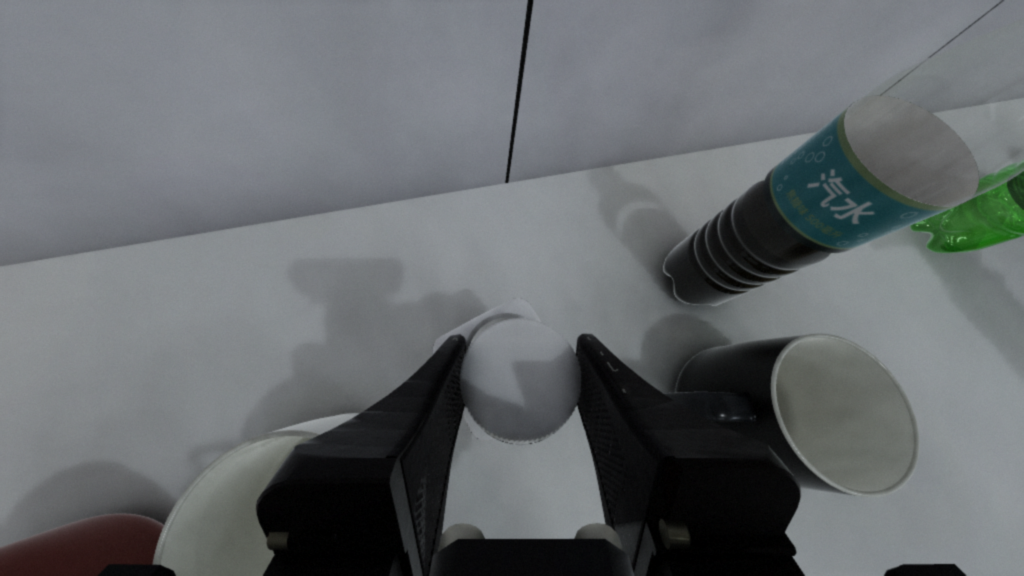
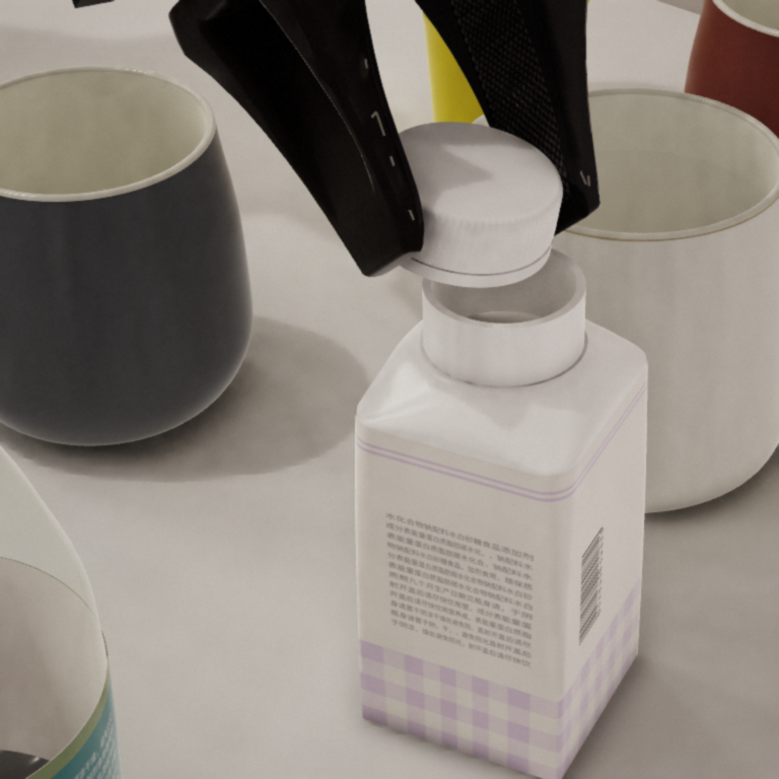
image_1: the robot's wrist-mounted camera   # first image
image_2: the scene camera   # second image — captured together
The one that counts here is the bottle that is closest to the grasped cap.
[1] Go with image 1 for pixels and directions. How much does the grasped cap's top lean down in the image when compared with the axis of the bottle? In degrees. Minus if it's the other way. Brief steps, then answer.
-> Lower end at (519, 384)
10 mm back along its center line: (520, 378)
If it were straight, that would be at (523, 382)
The difference has a component of 4.2 px up in the image
At about 2.94 px/mm, that's 4.2 / 2.94 = 1.4 mm
Its top leans asin(1.4 / 10) = 8° that way, so its lower end points down in the image
Answer: -8
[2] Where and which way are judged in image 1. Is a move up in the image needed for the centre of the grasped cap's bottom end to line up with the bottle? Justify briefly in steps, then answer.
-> Lower end at (519, 384), bottle at (507, 355)
Gap along the axis ≈ 8.9 mm
Pushed straight on, it lands at (517, 385)
Its miss has a component of 29.8 px down in the image
Scale that way ≈ 2.49 px/mm
Offset = 29.8 / 2.49 = 12.0 mm
Answer: Yes
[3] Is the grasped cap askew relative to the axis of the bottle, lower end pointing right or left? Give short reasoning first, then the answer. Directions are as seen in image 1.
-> Lower end at (519, 384)
10 mm back along its center line: (520, 378)
If it were straight, that would be at (523, 382)
The difference has a component of 3.1 px left
At about 2.81 px/mm, that's 3.1 / 2.81 = 1.1 mm
Its top leans asin(1.1 / 10) = 6° that way, so its lower end points right
Answer: Right
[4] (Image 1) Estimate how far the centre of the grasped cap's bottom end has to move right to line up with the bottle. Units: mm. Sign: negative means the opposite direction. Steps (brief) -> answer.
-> Lower end at (519, 384), bottle at (507, 355)
Gap along the axis ≈ 8.9 mm
Pushed straight on, it lands at (517, 385)
Its miss has a component of 9.3 px right
Scale that way ≈ 2.42 px/mm
Offset = 9.3 / 2.42 = 3.8 mm
Answer: -3.8
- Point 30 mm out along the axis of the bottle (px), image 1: (515, 342)
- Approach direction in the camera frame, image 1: [-0.10, 0.34, 0.94]
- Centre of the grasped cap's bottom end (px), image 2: (459, 231)
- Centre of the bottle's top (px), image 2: (504, 283)
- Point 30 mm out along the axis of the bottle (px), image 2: (504, 166)
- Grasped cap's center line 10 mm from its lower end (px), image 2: (466, 195)
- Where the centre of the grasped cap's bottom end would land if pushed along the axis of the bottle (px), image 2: (459, 265)
